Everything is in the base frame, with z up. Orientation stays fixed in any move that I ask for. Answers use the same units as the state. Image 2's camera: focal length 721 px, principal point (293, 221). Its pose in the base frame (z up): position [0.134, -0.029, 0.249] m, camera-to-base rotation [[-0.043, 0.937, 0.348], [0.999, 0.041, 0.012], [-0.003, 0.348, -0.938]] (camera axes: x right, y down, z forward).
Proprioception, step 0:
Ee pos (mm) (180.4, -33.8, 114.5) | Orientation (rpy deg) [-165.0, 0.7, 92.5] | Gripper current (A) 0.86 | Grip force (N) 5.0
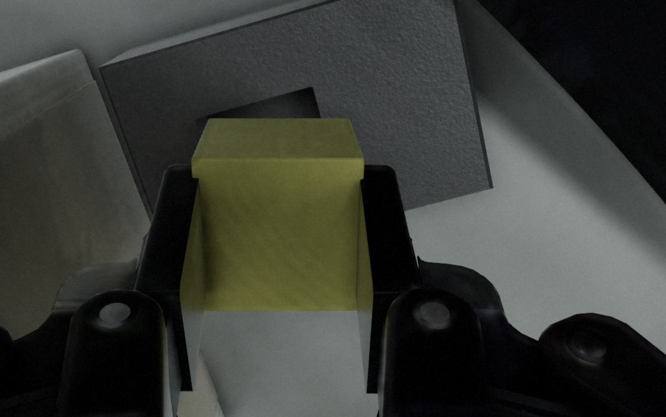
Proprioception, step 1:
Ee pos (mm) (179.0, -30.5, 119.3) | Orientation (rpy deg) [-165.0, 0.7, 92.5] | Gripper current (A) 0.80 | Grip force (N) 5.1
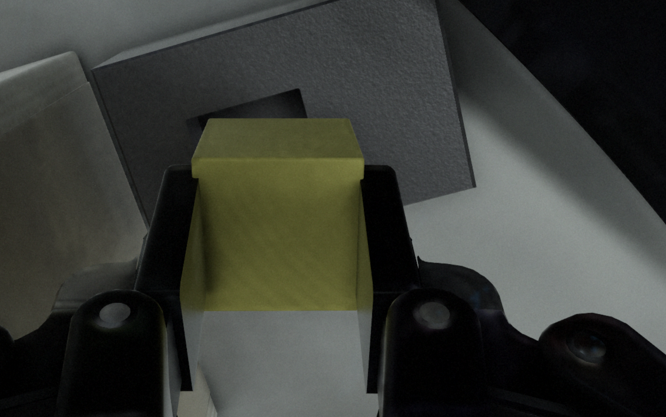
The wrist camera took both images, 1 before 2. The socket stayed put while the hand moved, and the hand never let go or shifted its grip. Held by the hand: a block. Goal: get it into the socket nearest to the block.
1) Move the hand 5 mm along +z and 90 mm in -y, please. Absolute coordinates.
(179.0, -120.5, 124.3)
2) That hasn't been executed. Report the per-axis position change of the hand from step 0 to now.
(-1.4, 3.3, 4.8)
